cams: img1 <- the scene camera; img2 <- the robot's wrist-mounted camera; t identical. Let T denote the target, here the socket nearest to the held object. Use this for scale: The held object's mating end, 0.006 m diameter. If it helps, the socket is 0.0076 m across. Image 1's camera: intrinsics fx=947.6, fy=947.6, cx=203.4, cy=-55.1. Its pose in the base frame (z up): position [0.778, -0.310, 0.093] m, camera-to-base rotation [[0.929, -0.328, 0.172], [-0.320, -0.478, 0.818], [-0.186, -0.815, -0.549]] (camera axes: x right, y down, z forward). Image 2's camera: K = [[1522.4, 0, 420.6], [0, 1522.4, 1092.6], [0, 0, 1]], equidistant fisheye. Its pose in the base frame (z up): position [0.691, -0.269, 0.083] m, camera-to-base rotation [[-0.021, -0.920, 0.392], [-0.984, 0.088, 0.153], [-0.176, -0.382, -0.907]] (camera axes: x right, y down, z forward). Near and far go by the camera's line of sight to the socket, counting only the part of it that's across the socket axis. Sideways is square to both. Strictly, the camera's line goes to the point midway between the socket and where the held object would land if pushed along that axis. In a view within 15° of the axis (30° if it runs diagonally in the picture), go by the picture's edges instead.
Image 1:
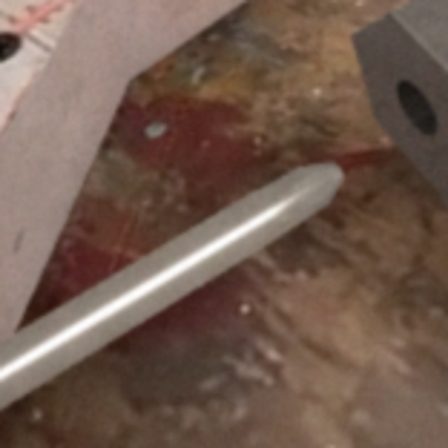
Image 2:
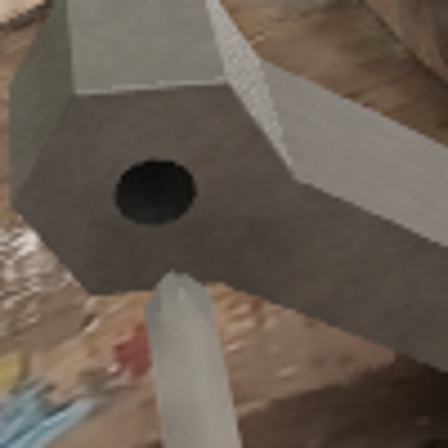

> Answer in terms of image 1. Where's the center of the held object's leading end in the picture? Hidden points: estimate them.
[339, 169]

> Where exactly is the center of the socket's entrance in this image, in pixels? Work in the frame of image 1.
[416, 108]

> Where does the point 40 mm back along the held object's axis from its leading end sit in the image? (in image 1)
[35, 354]

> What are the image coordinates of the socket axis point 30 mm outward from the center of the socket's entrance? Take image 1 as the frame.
[207, 232]

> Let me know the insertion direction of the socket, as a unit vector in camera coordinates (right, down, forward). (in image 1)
[0.85, -0.41, 0.32]

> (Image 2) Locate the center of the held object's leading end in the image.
[173, 280]

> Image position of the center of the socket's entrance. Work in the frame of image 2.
[155, 192]

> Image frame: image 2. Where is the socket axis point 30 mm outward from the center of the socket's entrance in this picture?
[186, 375]

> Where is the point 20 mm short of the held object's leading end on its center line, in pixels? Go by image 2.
[196, 416]

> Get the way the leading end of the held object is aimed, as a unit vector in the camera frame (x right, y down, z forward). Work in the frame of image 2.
[-0.20, -0.89, 0.40]

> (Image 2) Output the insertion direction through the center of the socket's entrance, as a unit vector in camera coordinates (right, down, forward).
[-0.20, -0.89, 0.41]

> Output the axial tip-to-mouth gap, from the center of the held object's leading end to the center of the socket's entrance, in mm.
11.9 mm

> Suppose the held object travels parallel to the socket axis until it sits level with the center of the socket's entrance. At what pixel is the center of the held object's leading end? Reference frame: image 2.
[162, 214]

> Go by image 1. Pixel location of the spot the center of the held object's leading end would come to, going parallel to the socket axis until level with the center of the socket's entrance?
[417, 122]

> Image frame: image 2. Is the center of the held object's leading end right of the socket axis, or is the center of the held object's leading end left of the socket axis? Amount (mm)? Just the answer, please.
Right, 0.3 mm

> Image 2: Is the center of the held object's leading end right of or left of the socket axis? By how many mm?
Right, 0.3 mm

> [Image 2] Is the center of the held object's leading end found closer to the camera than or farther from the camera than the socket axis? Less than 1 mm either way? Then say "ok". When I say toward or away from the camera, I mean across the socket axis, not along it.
Farther

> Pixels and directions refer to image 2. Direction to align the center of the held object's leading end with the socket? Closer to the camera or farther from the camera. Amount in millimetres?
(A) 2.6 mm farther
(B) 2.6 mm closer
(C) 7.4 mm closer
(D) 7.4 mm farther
B
